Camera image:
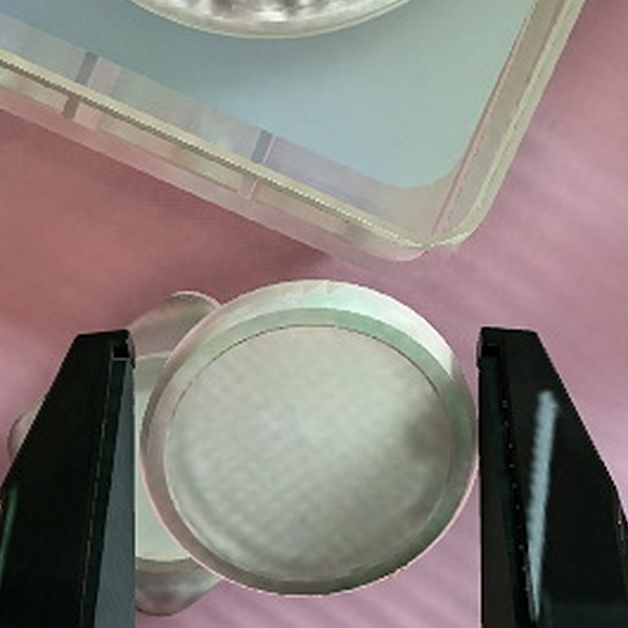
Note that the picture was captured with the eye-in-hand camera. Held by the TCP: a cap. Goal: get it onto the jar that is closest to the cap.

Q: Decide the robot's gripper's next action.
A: Tilt the cap's back end 14° toward the top of the picture, pivoting on its leading end. Move the cap 16 mm left and 7 mm toward the bottom of the picture. Then push it straight on.
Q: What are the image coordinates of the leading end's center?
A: x=308, y=430
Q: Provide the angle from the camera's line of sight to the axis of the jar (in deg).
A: 11
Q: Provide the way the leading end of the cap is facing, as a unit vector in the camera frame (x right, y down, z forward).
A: [0.07, -0.32, 0.94]
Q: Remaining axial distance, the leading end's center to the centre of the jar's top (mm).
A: Can't tell exactly from nearly end-on: about 12 to 29 mm. A look from the side would settle it.
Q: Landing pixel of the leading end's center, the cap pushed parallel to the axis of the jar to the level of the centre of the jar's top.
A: x=309, y=403
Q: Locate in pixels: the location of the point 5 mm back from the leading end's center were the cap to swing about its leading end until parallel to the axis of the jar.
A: x=308, y=437
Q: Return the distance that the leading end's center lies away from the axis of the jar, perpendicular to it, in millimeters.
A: 17
